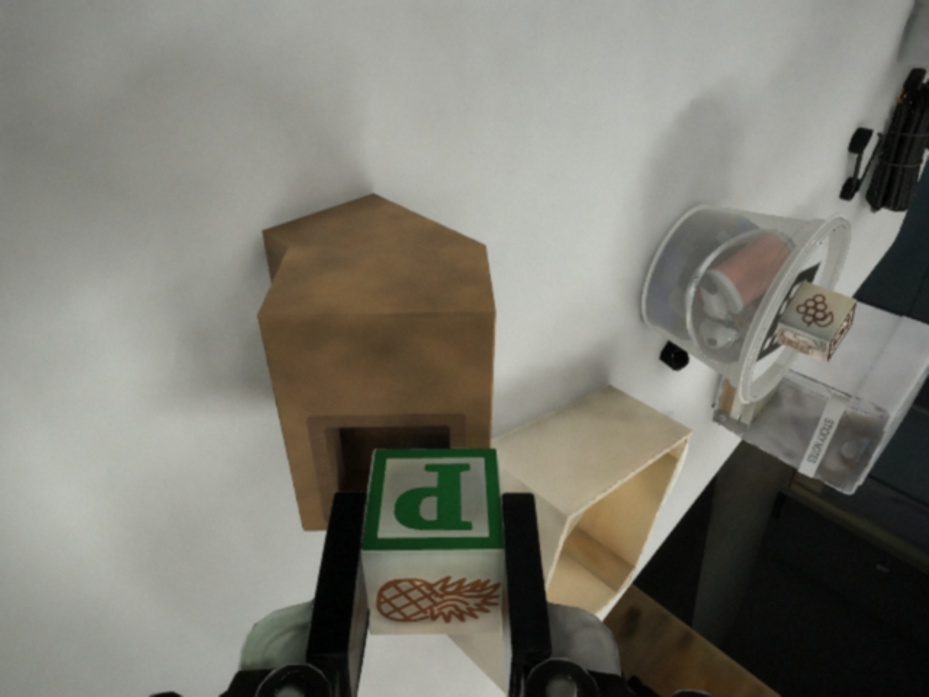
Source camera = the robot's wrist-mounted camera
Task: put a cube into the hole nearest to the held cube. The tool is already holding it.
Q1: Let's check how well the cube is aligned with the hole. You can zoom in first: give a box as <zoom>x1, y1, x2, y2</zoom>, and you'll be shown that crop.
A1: <zoom>220, 250, 650, 680</zoom>
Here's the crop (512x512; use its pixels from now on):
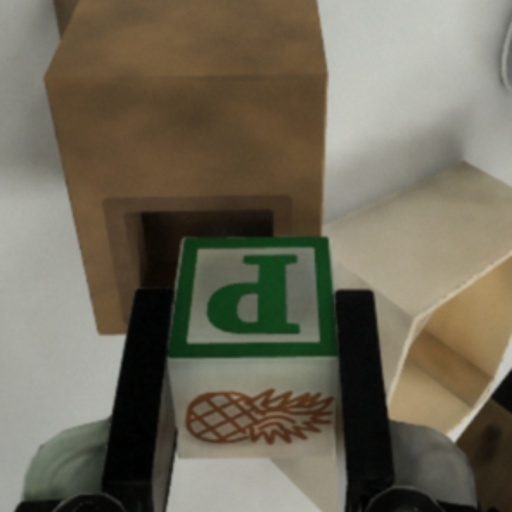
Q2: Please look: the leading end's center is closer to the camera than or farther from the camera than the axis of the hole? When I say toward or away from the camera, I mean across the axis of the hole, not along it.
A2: Closer
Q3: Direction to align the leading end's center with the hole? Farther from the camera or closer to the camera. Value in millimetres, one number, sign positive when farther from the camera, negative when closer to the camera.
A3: 11
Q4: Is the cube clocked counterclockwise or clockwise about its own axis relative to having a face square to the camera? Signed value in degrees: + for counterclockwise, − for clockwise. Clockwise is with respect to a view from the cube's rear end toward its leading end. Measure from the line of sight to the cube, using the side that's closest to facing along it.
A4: 2
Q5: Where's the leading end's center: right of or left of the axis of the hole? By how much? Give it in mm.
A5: 12 mm right
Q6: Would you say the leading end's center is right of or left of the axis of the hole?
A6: Right
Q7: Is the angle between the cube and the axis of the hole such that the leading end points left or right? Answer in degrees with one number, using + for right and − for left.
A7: 1
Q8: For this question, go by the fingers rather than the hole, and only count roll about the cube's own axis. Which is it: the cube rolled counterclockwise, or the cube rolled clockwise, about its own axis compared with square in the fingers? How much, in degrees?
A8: 0°
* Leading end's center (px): [258, 286]
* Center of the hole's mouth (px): [202, 264]
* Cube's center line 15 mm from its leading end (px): [256, 345]
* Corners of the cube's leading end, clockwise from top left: [181, 234], [331, 233], [326, 332], [191, 333]
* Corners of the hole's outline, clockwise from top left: [122, 212], [273, 209], [274, 311], [139, 314]
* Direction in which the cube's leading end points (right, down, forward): [-0.02, -0.57, 0.82]
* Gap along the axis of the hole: 17 mm
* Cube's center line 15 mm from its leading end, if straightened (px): [257, 345]
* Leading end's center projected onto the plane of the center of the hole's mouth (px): [258, 230]
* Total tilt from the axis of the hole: 1°
